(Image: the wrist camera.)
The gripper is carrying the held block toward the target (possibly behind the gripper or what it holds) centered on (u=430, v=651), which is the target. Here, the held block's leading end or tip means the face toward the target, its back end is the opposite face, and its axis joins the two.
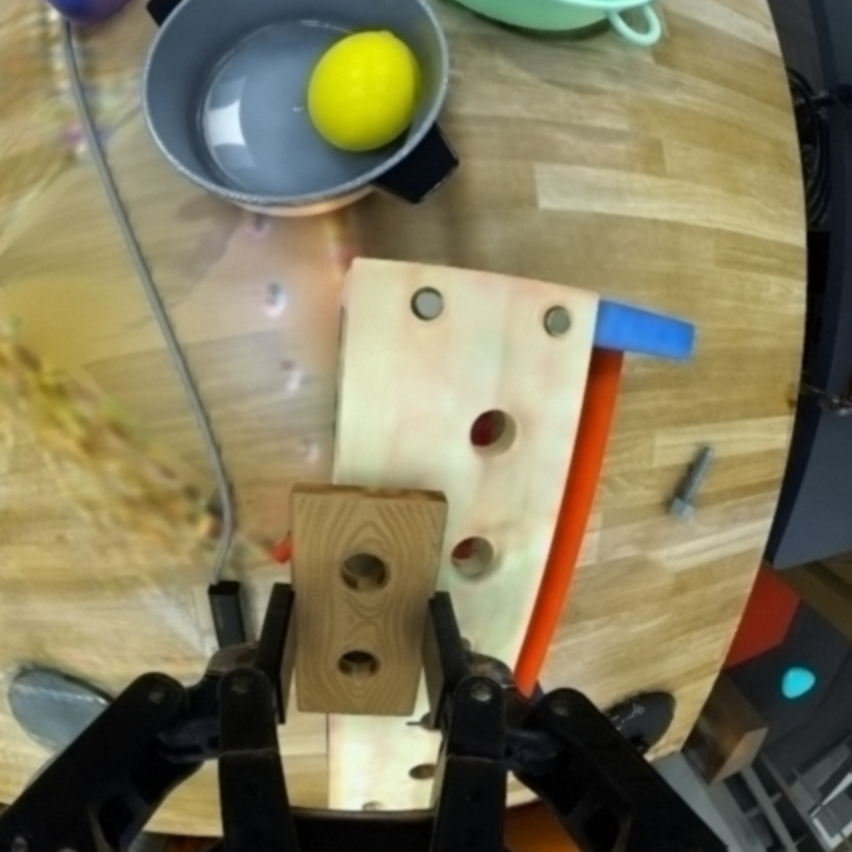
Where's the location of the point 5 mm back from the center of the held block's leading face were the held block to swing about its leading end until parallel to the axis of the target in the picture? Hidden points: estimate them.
[362, 622]
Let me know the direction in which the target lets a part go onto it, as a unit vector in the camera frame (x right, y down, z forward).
[-0.11, -0.35, 0.93]
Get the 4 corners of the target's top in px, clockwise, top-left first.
[350, 255], [602, 291], [462, 808], [328, 816]
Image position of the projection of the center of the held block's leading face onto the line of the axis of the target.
[433, 660]
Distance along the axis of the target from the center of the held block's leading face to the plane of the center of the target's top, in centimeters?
0.5 cm
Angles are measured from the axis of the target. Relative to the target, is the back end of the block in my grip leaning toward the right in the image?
No
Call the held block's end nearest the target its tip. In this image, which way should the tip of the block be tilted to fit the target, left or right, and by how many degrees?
Left, 4.2 degrees
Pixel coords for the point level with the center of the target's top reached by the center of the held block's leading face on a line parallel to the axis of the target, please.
[360, 603]
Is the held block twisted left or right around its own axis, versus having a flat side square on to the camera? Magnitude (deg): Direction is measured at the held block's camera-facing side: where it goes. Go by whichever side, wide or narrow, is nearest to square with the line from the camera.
2.0° right
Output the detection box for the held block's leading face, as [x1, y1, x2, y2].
[293, 481, 445, 702]
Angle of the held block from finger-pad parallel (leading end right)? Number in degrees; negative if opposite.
0.4
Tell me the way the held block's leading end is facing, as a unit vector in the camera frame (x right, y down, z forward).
[-0.04, -0.36, 0.93]
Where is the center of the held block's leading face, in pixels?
[361, 612]
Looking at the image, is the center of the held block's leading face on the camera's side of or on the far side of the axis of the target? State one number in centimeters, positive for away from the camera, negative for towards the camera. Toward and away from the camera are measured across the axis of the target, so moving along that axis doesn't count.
-2.8
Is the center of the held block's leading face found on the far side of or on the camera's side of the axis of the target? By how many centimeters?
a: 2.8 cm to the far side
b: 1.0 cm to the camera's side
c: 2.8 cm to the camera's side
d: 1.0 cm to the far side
c
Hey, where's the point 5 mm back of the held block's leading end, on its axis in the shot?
[360, 622]
